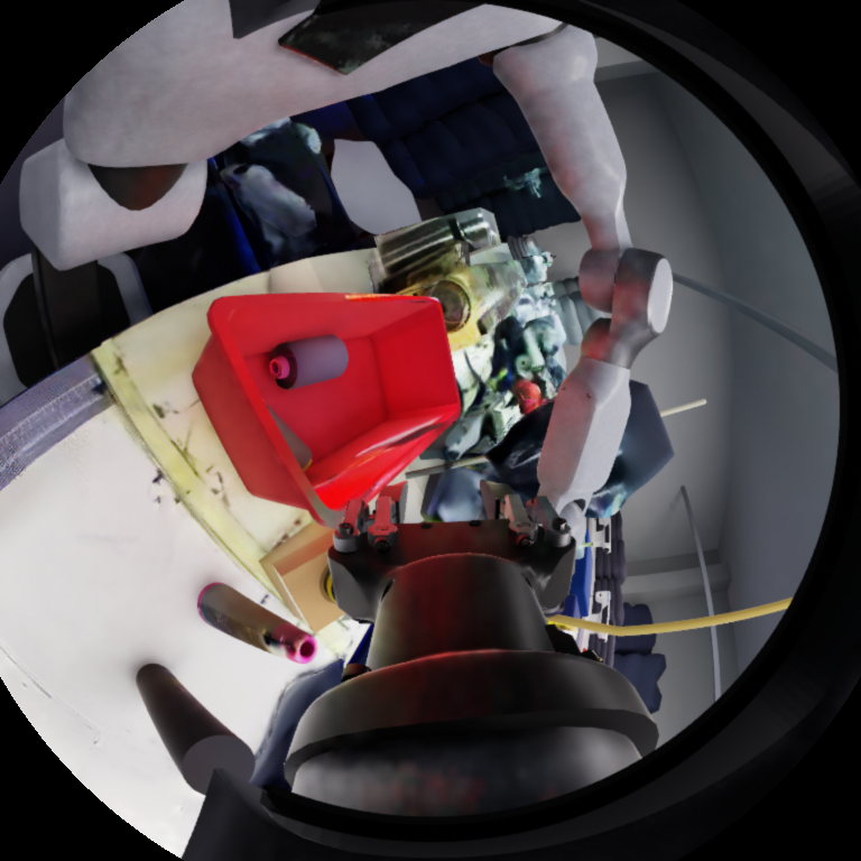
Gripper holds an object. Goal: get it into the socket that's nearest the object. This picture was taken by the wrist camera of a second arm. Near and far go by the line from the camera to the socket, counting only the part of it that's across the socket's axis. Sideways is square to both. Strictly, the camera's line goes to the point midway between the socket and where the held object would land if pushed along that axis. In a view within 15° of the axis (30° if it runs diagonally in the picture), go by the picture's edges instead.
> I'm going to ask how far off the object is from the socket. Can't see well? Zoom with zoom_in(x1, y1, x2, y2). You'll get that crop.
zoom_in(260, 520, 380, 640)
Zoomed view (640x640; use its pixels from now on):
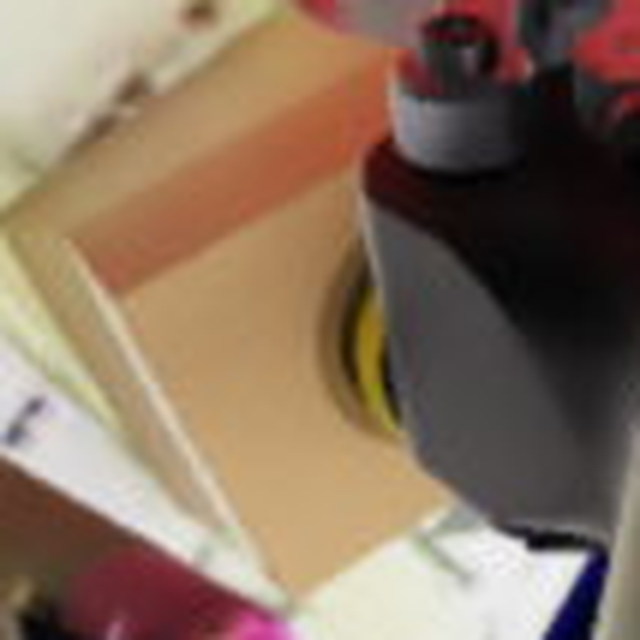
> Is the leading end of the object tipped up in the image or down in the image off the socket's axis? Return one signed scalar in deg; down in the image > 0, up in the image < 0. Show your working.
Leading end at [461, 335]
10 mm back along its center line: [486, 348]
If it were straight, that would be at [484, 354]
The difference has a component of 5.7 px up in the image
At about 4.47 px/mm, that's 5.7 / 4.47 = 1.3 mm
Its rear end leans asin(1.3 / 10) = 7° that way, so its leading end points down in the image
So: 7
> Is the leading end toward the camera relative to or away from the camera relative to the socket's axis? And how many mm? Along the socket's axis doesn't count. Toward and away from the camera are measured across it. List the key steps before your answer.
Leading end at [461, 335], socket at [448, 320]
Gap along the axis ≈ 7.0 mm
Pushed straight in, it lands at [446, 322]
Its miss has a component of 0.8 px toward the camera
Scale that way ≈ 3.48 px/mm
Offset = 0.8 / 3.48 = 0.2 mm
So: Toward, 0.2 mm
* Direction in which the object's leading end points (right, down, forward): [-0.73, 0.04, 0.68]
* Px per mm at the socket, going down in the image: 4.3
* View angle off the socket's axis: 39°
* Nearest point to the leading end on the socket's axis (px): [464, 333]
